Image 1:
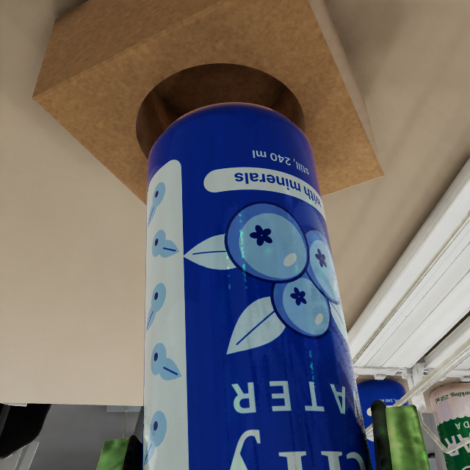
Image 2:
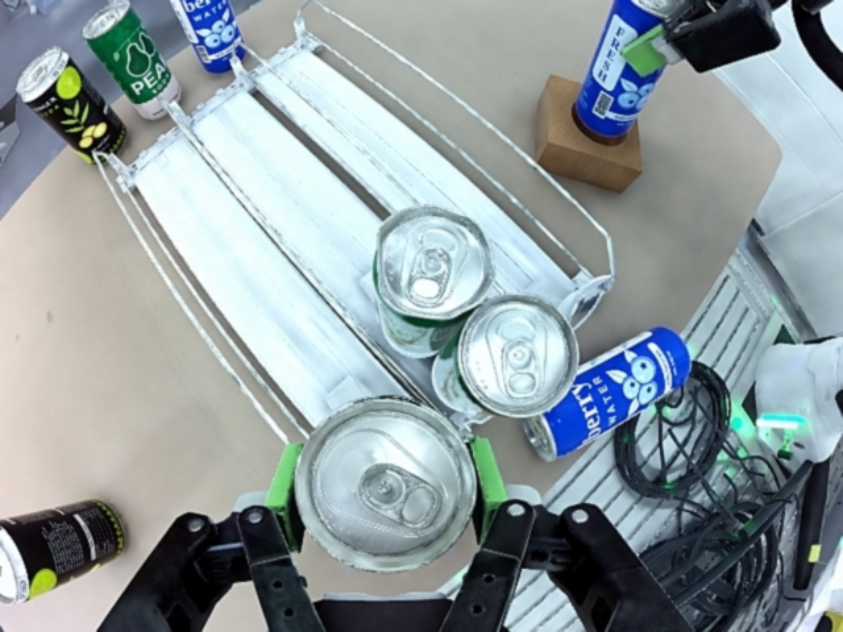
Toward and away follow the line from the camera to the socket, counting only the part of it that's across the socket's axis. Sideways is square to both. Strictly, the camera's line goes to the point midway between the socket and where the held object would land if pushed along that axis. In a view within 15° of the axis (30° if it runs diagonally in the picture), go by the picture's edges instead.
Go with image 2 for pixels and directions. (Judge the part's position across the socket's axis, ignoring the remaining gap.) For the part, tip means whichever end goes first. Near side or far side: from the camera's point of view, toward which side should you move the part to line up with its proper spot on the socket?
Far side

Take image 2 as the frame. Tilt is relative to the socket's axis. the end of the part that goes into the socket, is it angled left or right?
right

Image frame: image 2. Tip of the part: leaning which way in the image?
Right
